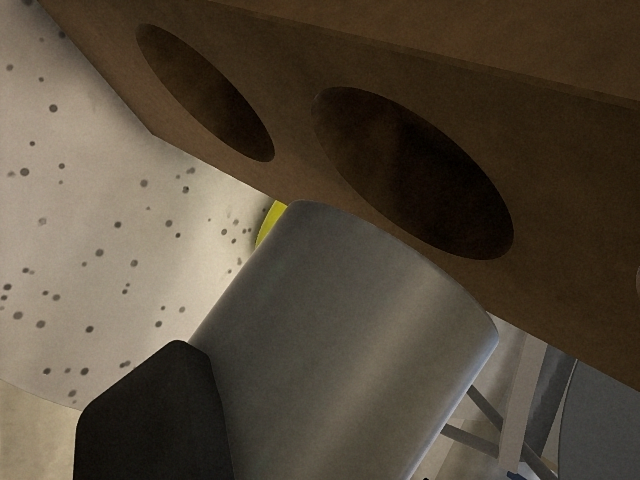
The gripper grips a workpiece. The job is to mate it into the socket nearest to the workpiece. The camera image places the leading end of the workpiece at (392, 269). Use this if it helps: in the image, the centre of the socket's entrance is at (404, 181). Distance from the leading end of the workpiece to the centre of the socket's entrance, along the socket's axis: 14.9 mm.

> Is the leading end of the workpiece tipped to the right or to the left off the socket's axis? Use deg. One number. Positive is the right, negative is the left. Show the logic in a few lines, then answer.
Leading end at (392, 269)
30 mm back along its center line: (294, 416)
If it were straight, that would be at (285, 410)
The difference has a component of 11.2 px to the right
At about 6.12 px/mm, that's 11.2 / 6.12 = 1.8 mm
Its tail end leans asin(1.8 / 30) = 3° that way, so its leading end points to the left
Answer: -3

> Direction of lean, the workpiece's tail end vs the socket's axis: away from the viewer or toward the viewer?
Away

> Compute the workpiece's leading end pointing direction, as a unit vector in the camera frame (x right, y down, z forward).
[0.57, -0.80, 0.17]

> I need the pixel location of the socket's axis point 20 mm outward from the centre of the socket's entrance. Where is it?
(338, 263)

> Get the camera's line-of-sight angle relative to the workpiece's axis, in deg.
78 degrees

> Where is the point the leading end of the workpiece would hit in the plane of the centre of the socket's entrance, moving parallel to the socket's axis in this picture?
(440, 207)
